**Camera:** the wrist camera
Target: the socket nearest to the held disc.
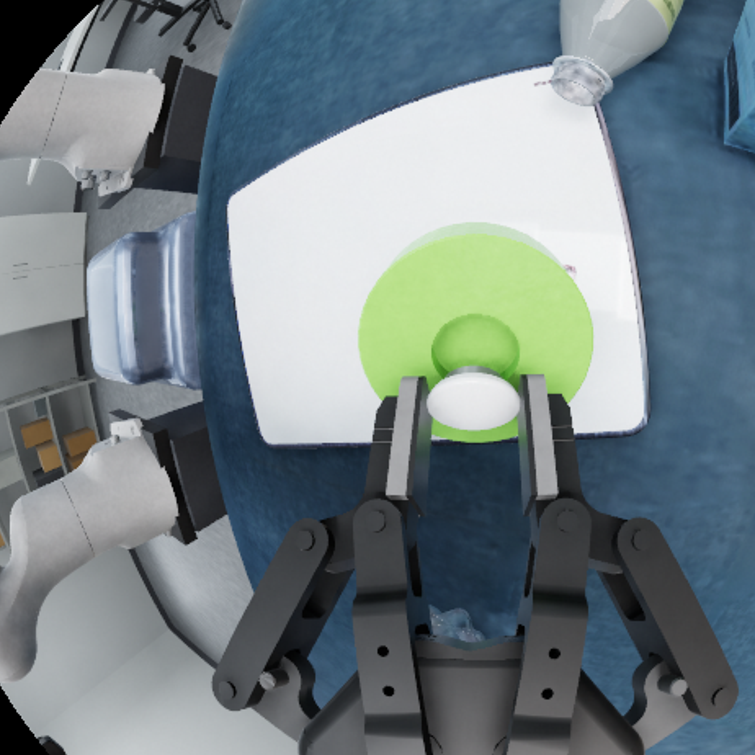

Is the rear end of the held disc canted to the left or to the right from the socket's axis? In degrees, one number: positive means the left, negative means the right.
-1

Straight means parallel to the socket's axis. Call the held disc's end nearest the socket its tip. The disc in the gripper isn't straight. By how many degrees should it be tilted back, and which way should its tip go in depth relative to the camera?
21°, tip away from the camera

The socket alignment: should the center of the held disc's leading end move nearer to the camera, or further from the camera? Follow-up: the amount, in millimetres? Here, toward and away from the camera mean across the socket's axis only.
0 mm
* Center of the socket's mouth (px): (475, 354)
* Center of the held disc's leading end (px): (473, 384)
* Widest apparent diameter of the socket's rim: 88 px
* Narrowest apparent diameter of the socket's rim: 76 px
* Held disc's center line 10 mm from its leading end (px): (473, 411)
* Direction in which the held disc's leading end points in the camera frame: [0.01, -0.85, 0.52]
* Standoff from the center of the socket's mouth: 19 mm
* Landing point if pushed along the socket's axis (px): (474, 353)
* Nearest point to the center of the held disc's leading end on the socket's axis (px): (475, 385)
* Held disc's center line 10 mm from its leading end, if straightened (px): (473, 403)
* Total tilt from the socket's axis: 21°
